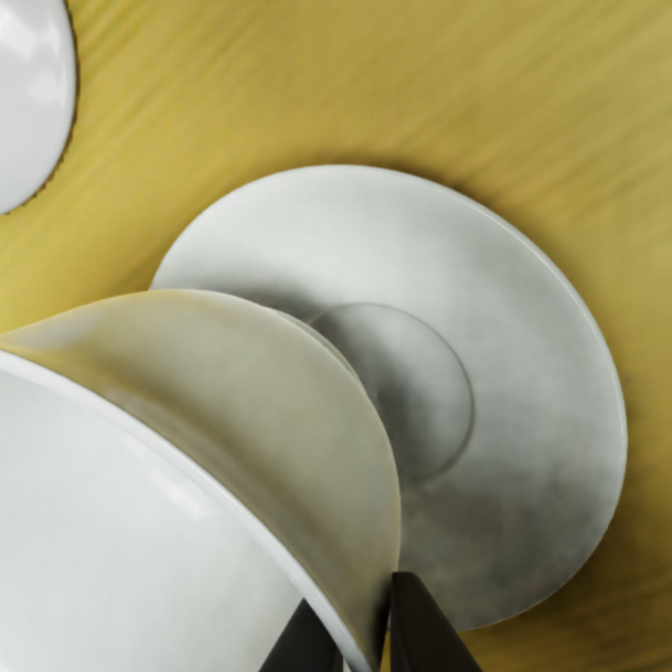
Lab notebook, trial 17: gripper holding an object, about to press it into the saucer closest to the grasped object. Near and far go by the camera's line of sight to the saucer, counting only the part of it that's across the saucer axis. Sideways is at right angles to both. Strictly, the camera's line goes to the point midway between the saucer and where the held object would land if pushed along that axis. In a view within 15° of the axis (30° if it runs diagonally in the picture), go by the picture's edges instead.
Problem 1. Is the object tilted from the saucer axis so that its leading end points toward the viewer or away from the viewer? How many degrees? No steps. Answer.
toward, 12°

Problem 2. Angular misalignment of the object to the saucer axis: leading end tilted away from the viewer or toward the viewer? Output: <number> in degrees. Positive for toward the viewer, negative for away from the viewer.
+12

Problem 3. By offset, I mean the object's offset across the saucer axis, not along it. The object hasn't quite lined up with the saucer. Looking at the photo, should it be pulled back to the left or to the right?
It should be pulled back to the right.

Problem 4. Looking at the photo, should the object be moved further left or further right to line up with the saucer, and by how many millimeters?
Further right, 13 mm
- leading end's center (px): (275, 396)
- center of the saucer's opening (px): (355, 421)
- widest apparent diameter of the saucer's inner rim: 482 px
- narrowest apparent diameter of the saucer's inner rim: 399 px
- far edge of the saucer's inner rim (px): (238, 551)
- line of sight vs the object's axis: 48°
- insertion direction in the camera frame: [0.35, -0.34, 0.87]
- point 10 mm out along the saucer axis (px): (335, 448)
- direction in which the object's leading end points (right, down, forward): [0.42, -0.50, 0.76]
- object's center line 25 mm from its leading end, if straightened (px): (201, 472)
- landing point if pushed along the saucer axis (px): (301, 370)
